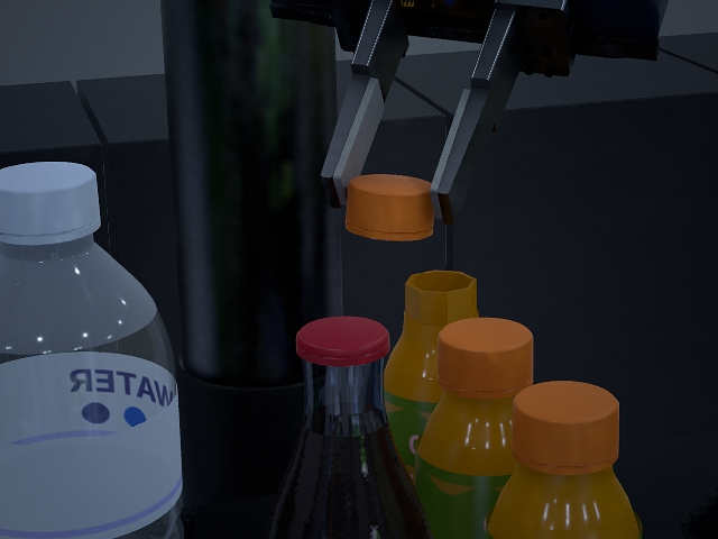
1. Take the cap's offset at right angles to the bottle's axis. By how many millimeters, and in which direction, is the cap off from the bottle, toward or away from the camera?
5.6 mm toward the camera
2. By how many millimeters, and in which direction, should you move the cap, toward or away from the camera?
5.6 mm away from the camera
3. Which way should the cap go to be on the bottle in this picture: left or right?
right
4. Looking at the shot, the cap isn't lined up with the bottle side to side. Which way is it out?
Left
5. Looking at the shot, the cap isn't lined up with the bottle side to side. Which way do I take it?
Right
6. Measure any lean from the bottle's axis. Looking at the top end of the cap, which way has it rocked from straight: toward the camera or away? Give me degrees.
Away from the camera, 3.2°
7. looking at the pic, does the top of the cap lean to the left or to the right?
right
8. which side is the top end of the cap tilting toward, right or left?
right
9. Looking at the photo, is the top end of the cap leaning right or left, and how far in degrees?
Right, 4.9°
